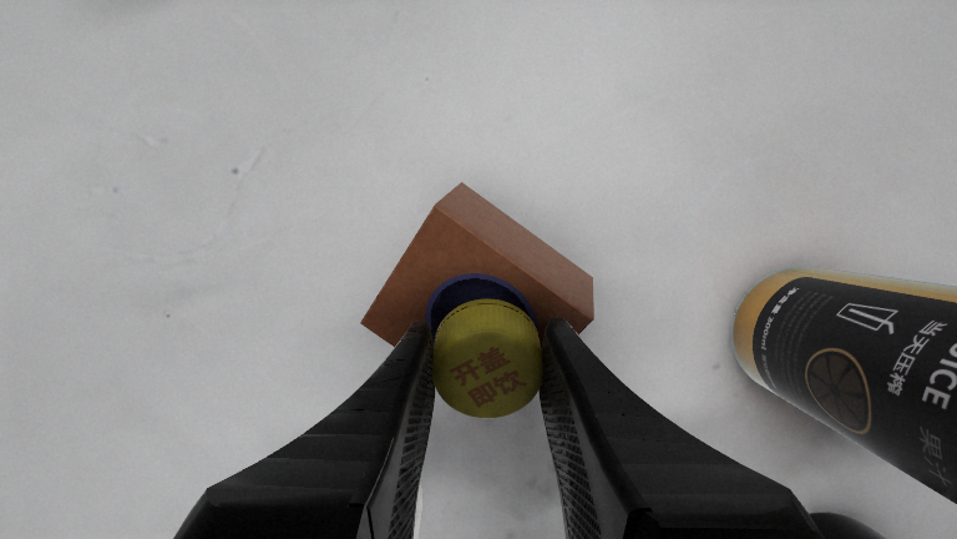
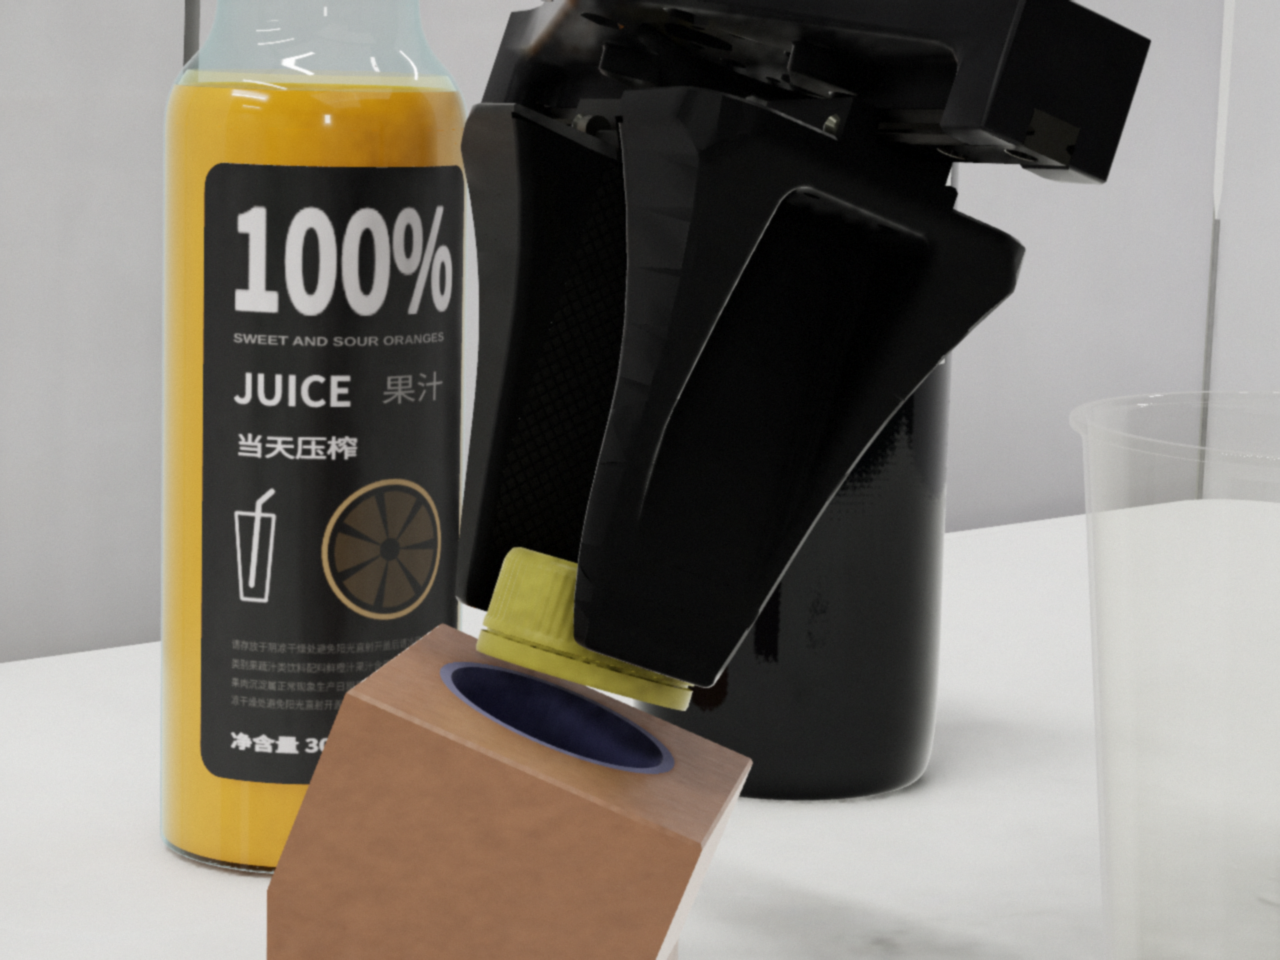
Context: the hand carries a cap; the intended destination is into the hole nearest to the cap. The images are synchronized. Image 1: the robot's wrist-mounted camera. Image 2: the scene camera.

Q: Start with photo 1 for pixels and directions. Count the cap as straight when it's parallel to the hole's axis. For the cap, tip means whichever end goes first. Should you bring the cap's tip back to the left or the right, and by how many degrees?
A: The right, 12°
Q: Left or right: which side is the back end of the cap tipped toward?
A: Right
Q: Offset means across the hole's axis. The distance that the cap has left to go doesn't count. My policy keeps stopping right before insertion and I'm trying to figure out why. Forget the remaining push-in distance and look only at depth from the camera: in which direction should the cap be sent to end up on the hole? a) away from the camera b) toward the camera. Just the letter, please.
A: b
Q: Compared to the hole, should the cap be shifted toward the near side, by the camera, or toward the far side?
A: Toward the near side, 1.8 mm.
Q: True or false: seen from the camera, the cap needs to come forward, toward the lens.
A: True
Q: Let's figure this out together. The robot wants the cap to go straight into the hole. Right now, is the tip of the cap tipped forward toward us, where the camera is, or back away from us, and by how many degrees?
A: Back away from us, 4 degrees.
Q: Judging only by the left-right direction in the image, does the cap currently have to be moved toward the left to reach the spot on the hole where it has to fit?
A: Yes
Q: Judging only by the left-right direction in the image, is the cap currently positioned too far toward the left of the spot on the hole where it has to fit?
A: No
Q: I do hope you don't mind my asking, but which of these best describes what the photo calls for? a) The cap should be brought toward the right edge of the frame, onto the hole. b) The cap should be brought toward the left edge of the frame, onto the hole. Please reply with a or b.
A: b
